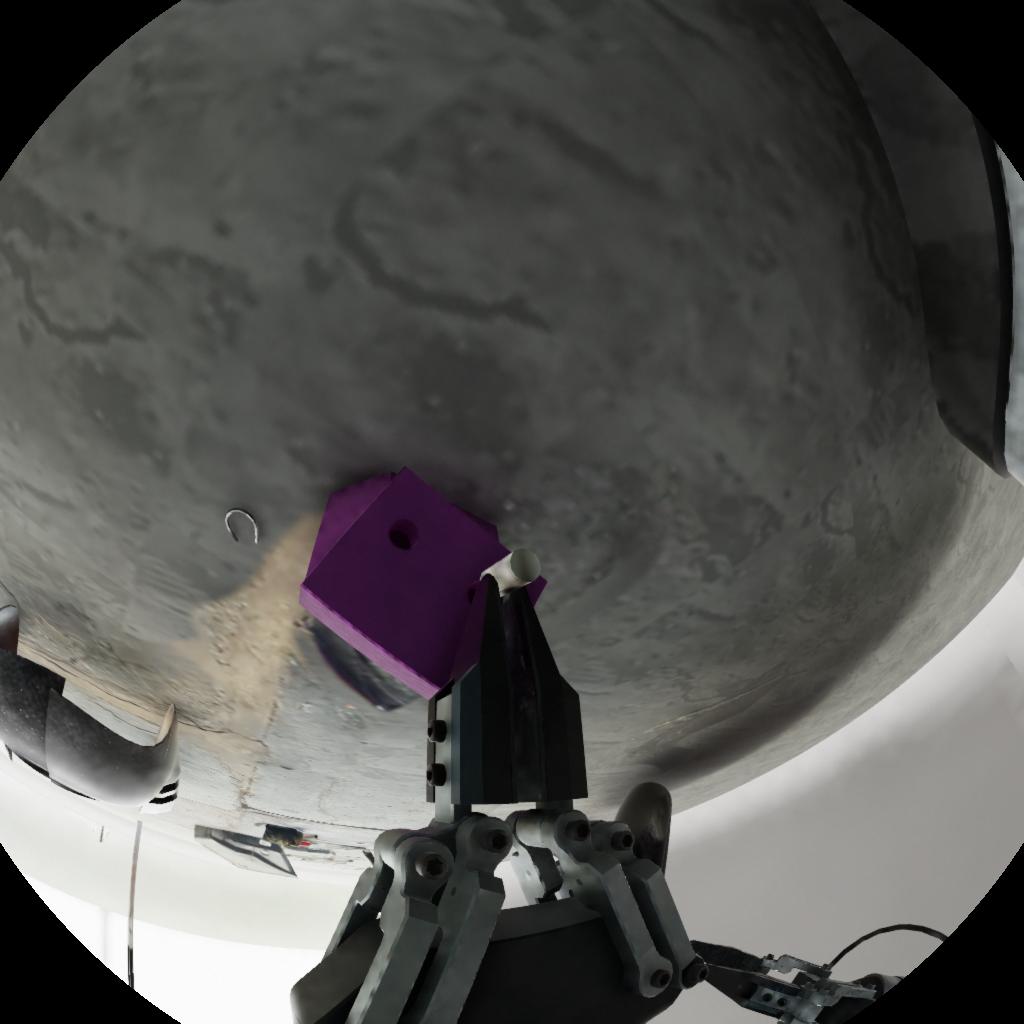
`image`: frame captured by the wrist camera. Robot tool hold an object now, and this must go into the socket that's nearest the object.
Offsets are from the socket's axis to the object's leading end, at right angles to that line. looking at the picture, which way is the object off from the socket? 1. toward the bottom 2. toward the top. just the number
2
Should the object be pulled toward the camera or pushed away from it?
pushed
